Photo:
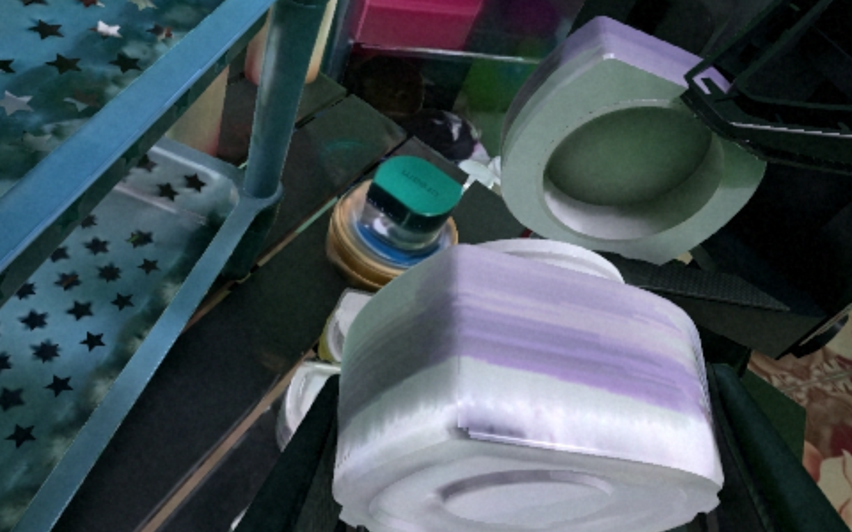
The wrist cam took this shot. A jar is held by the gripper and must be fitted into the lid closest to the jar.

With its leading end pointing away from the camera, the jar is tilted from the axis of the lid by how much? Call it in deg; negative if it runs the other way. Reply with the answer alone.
-5.8

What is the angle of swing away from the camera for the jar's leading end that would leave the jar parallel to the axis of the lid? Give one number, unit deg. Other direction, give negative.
5.8

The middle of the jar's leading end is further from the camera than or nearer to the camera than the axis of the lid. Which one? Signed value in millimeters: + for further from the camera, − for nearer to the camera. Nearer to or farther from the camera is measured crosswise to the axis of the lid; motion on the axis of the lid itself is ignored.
-11.6

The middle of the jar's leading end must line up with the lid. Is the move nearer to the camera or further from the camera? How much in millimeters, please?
Further, 11.6 mm

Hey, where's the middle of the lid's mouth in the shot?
(632, 180)

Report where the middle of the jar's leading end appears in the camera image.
(517, 301)

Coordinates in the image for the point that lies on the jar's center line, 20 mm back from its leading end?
(523, 417)

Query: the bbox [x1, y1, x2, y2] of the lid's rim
[542, 107, 724, 240]

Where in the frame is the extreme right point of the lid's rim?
(725, 166)

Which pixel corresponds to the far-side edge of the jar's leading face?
(532, 349)

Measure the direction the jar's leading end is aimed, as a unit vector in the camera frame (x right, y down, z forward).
[-0.02, -0.81, 0.59]

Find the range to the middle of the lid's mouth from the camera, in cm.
14.6 cm

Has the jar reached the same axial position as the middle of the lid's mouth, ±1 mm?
No

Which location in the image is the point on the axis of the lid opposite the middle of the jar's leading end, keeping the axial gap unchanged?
(663, 324)

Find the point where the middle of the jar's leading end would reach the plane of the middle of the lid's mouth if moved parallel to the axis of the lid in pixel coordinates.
(511, 156)
